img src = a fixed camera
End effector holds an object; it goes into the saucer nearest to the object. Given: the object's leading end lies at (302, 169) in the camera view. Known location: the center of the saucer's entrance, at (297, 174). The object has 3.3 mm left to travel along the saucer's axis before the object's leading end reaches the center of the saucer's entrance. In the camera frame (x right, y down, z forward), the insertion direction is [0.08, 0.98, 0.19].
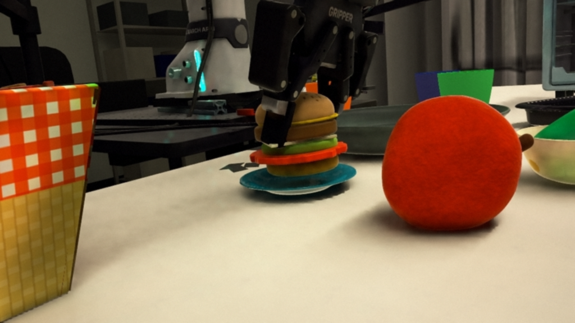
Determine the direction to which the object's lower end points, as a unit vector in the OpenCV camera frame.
[0.10, 0.98, 0.16]
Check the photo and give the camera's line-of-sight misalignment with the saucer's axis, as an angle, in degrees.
77.5°
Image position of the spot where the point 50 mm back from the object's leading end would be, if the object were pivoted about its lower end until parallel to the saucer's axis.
(298, 111)
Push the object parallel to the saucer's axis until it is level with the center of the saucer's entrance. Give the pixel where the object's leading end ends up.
(303, 173)
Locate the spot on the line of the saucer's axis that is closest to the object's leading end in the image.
(297, 170)
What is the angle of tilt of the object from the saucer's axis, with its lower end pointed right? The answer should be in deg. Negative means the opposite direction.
+1.2
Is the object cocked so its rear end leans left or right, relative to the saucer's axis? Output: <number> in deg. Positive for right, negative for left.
-1.2
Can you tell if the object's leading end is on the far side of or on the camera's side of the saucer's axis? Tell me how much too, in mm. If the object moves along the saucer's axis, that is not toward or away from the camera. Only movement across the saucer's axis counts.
Can't tell exactly from this view: probably between 8.0 mm to the camera's side and 9.0 mm to the far side. I'd look again from closer, or from another side.
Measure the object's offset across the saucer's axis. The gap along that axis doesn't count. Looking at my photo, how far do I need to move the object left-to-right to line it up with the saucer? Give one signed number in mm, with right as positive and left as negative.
-4.8 mm
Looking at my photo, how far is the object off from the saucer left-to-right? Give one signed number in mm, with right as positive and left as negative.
+4.8 mm
